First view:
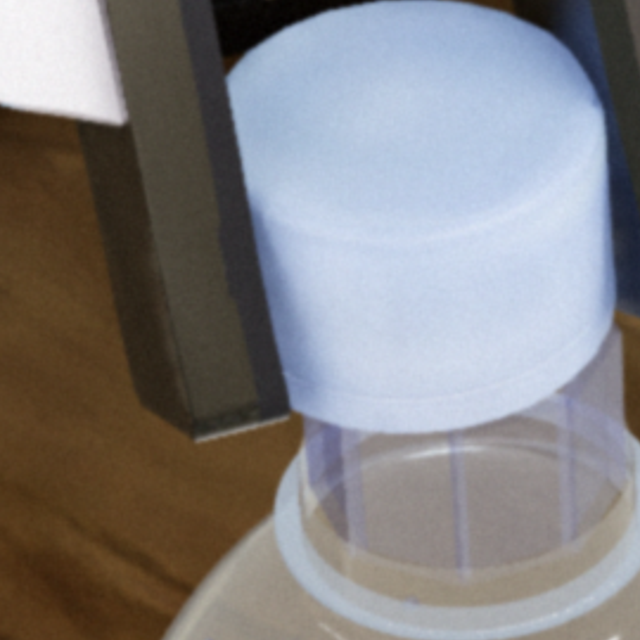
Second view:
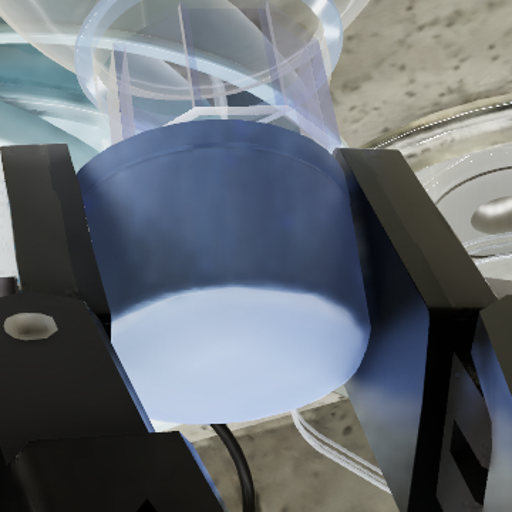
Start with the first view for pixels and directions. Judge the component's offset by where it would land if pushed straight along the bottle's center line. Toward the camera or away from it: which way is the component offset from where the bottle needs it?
Toward

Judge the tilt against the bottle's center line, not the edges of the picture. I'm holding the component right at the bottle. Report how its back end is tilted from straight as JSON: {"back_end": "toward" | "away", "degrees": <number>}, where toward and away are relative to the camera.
{"back_end": "toward", "degrees": 2}

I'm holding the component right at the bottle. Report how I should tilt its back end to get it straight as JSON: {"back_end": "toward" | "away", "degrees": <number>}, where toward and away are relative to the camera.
{"back_end": "away", "degrees": 2}

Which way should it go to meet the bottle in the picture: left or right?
Right

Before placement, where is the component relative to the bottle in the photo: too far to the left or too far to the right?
It's too far to the left.

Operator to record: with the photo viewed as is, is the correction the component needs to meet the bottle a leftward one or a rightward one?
Rightward
